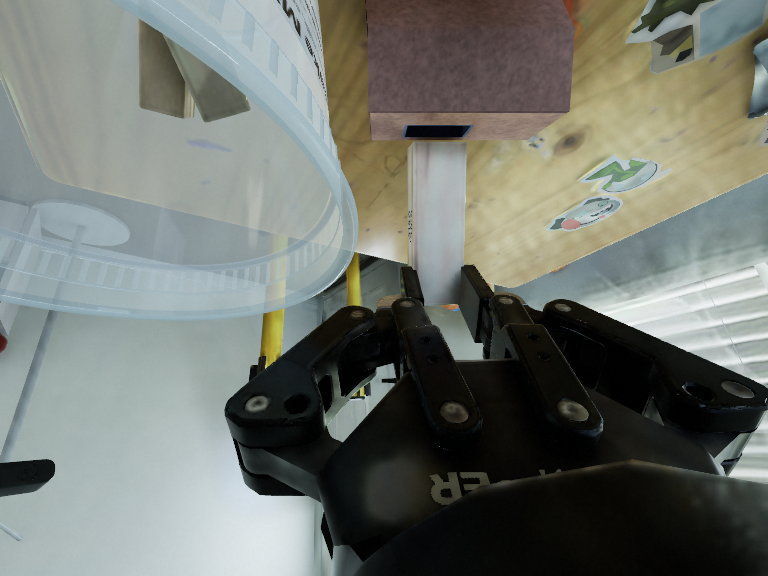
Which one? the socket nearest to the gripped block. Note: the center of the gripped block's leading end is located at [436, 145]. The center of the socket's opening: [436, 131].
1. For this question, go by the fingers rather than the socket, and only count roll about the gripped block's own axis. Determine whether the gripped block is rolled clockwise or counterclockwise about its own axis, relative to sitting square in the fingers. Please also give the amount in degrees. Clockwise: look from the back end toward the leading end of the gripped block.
Clockwise, 7°

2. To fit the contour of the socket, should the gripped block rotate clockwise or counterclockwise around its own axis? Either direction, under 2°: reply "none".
Counterclockwise

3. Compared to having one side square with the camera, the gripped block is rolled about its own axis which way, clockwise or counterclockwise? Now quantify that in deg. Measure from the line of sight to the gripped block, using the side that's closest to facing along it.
Clockwise, 16°

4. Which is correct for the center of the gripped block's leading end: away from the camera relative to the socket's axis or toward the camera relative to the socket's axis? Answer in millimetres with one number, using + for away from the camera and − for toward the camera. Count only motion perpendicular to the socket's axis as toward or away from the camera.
8.4

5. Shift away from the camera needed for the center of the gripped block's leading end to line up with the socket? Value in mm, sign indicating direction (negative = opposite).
-8.4

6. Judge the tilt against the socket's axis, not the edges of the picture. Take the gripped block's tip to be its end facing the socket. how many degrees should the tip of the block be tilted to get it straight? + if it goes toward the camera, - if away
-3°

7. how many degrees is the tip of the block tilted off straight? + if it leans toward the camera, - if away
+3°
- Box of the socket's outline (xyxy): [404, 125, 471, 137]
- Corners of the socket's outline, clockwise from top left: [407, 125], [471, 125], [462, 137], [404, 137]
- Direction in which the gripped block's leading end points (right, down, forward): [-0.02, -0.98, -0.17]
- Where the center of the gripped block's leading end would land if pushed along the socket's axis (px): [436, 137]
